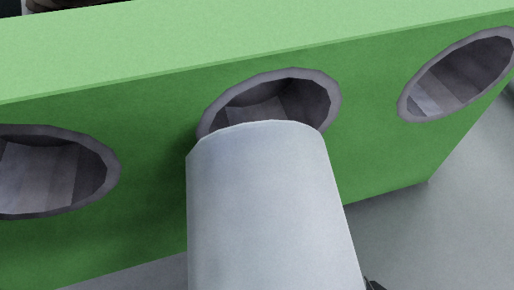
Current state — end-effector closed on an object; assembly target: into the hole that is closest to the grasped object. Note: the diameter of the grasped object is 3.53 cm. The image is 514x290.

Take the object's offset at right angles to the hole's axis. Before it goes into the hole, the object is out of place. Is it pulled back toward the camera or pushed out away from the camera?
Pulled back

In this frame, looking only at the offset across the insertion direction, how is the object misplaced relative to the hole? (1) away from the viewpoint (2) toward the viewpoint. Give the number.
2

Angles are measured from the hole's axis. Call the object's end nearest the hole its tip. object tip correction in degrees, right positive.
-9.7

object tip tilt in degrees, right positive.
9.7

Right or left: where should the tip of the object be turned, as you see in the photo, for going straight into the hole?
left

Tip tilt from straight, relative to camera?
12.1° toward the camera.

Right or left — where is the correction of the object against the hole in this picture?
Right
